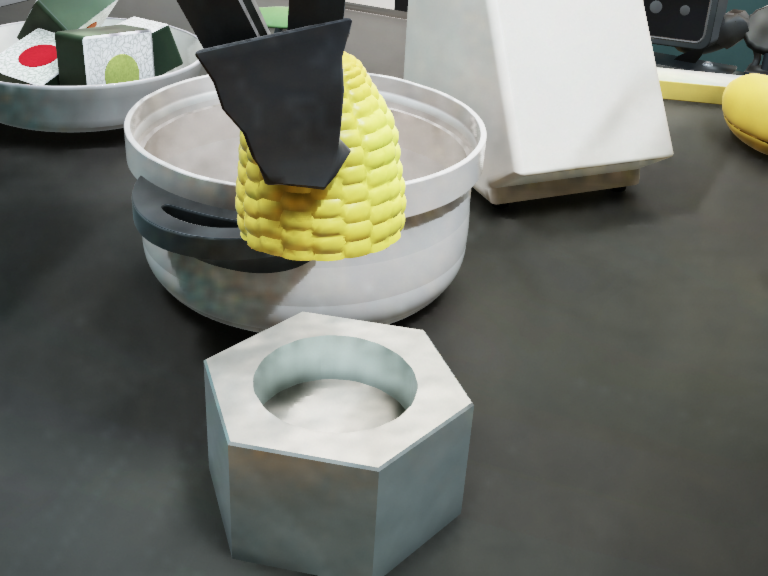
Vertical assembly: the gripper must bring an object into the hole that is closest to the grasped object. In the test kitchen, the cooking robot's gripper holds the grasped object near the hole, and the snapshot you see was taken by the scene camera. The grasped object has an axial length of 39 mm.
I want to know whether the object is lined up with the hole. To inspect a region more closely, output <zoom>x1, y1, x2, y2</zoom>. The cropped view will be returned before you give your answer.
<zoom>150, 140, 500, 490</zoom>
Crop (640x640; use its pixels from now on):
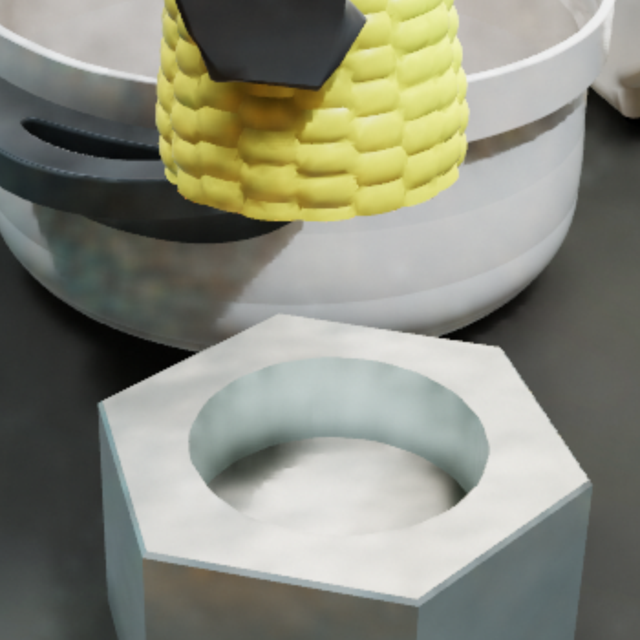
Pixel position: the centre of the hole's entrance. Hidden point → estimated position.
(339, 439)
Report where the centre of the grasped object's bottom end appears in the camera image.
(316, 163)
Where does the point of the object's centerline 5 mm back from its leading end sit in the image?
(315, 123)
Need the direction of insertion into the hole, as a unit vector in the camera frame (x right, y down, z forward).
[-0.05, 0.87, 0.49]
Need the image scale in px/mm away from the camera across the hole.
4.6
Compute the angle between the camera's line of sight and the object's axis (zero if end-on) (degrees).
69°
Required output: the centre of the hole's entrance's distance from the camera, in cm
22.2 cm
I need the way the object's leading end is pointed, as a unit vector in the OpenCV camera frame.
[0.00, 0.91, 0.42]
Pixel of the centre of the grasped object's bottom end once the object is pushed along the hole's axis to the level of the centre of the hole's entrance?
(310, 412)
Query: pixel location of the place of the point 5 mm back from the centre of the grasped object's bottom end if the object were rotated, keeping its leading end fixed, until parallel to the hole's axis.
(317, 125)
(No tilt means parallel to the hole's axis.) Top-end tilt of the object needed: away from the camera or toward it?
The top end needs tilting 5° toward the camera.
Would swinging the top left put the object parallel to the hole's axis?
No
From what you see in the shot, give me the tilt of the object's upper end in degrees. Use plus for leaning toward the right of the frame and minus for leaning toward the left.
-3°
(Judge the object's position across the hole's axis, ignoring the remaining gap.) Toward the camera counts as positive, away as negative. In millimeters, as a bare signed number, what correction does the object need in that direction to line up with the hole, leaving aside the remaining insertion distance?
6.0
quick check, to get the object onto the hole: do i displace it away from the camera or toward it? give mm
toward the camera, 6.0 mm
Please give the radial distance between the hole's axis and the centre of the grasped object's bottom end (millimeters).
7.1 mm
